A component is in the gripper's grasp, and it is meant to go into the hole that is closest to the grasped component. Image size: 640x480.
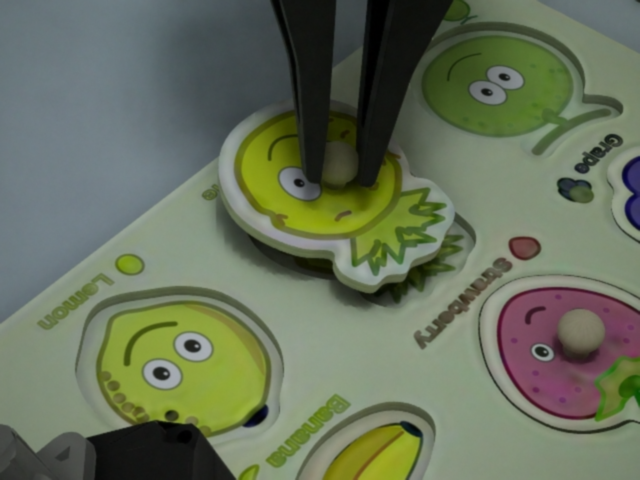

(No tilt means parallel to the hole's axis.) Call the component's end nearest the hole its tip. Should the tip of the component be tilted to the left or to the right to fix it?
The tip should be tilted to the right.
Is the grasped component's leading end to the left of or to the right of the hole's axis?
Left
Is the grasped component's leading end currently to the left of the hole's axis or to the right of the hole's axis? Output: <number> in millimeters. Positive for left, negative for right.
6.8
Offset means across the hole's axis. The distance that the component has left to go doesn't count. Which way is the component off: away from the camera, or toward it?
toward
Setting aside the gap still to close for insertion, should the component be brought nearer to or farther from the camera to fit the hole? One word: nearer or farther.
farther
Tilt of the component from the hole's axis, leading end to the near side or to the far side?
Far side
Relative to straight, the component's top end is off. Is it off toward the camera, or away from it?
toward
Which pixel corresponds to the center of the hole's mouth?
x=357, y=220
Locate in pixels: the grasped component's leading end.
x=334, y=194
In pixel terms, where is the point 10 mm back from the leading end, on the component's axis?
x=339, y=171
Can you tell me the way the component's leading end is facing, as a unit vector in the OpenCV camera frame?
[-0.13, 0.58, 0.80]
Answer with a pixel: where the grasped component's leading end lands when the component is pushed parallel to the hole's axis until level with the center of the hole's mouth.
x=331, y=226
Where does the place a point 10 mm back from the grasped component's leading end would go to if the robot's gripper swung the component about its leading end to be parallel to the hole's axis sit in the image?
x=336, y=167
